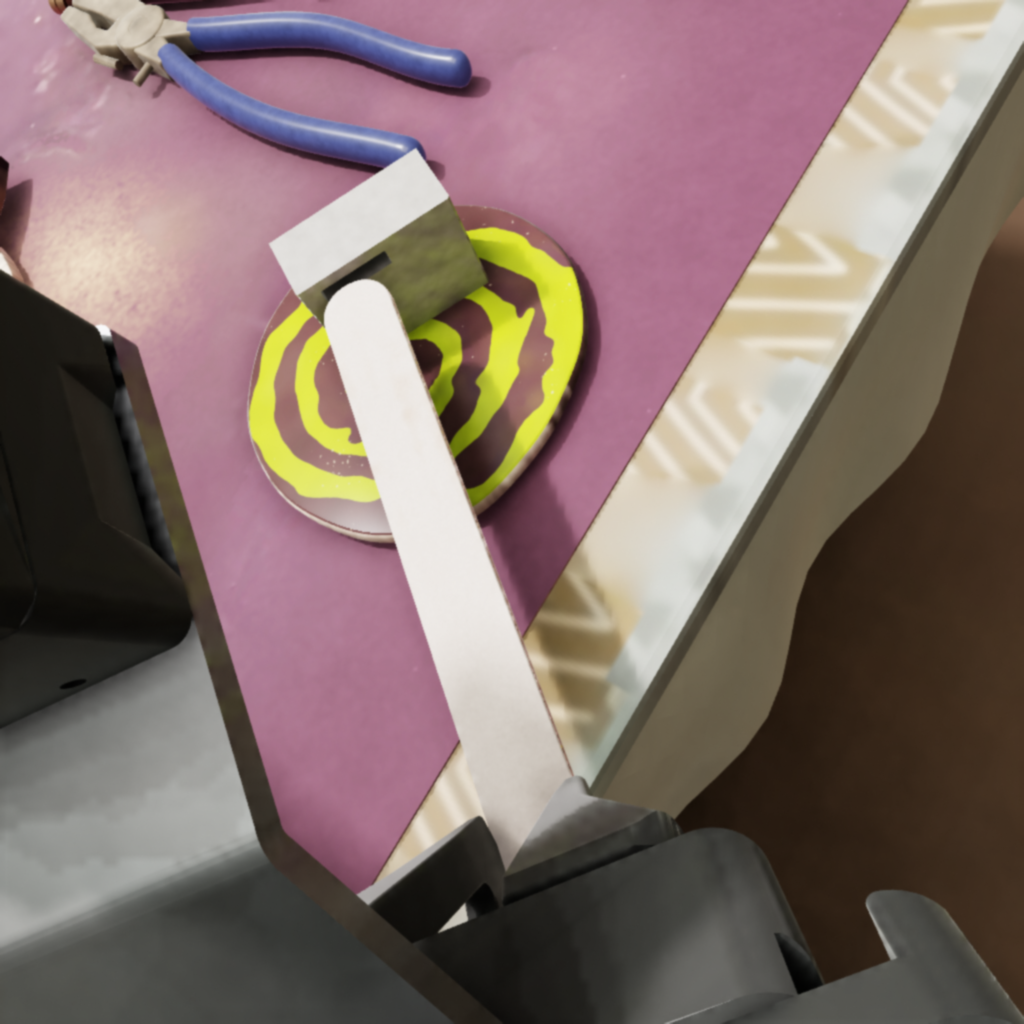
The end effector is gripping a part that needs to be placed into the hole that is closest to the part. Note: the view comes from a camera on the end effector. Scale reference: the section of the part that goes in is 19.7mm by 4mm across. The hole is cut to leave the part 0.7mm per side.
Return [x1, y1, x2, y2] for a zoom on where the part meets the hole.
[210, 180, 540, 510]
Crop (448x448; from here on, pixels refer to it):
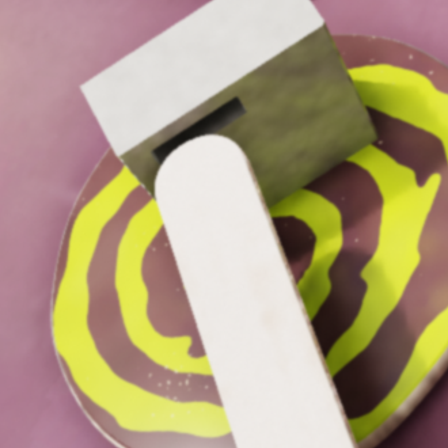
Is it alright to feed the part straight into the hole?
Not yet. Tilt the part's back end 8.2° right, pivoting on its leading end. Shift the part 3 mm right and 2 mm away from the camera. Then push it straight in.
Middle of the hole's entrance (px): x=199, y=131
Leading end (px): x=191, y=146
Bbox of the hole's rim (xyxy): [149, 95, 247, 167]
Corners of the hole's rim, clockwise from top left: x=149, y=152, x=237, y=95, x=247, y=111, x=161, y=167
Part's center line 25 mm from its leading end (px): x=224, y=242
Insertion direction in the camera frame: [-0.46, -0.78, 0.42]
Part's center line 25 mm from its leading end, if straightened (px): x=241, y=233
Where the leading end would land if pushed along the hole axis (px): x=183, y=132
